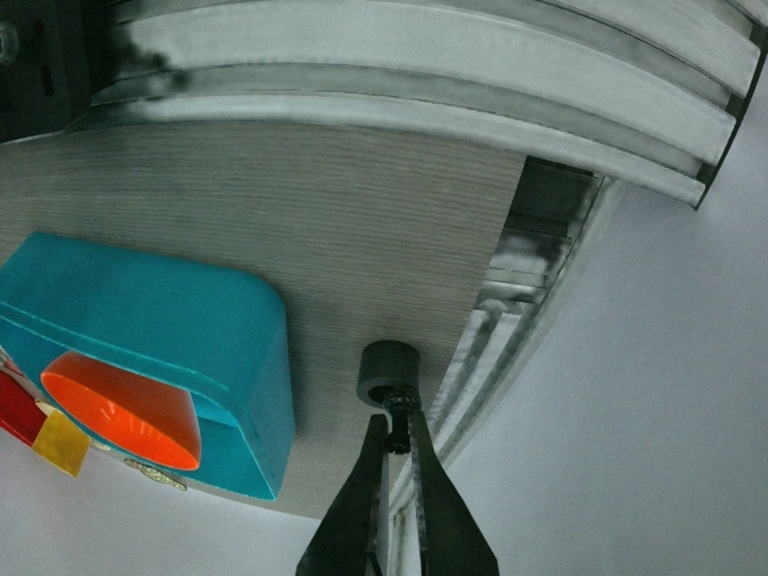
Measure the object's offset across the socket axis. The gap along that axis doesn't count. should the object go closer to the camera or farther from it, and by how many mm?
farther from the camera, 6 mm
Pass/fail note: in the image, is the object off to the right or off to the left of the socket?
Off to the right
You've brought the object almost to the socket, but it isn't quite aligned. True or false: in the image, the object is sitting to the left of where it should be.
False
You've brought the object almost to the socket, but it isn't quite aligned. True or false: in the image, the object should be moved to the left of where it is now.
True
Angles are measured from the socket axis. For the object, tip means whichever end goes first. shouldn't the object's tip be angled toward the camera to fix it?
yes
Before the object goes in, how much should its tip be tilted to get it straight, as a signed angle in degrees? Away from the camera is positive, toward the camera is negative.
-6°
